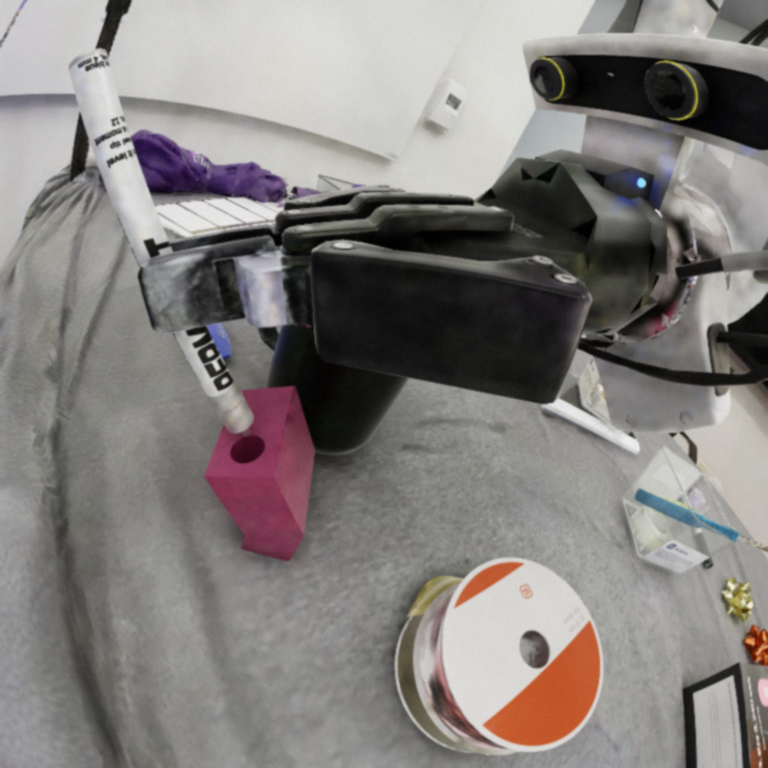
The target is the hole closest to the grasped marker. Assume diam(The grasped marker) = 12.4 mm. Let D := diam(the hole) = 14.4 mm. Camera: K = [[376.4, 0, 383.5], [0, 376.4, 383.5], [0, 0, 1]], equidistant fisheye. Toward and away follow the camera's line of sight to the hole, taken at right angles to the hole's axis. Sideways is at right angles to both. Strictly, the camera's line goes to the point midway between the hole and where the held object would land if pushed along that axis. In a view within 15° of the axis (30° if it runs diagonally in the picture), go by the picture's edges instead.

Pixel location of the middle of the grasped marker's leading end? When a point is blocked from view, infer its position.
x=248, y=435
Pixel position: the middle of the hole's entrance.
x=247, y=449
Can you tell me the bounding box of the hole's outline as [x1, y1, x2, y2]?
[230, 435, 264, 463]
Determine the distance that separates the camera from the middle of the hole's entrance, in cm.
14.7 cm
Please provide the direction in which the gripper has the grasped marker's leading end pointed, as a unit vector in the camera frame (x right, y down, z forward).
[0.16, 0.73, 0.66]
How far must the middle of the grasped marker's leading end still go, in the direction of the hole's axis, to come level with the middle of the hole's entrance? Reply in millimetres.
2.3 mm
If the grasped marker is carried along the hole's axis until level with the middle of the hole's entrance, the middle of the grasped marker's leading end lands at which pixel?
x=249, y=439
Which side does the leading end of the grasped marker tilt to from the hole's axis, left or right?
Right
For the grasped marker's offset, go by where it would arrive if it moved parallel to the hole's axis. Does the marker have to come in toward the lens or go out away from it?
in
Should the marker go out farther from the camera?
No
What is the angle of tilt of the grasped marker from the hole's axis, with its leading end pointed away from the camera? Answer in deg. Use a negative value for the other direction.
0
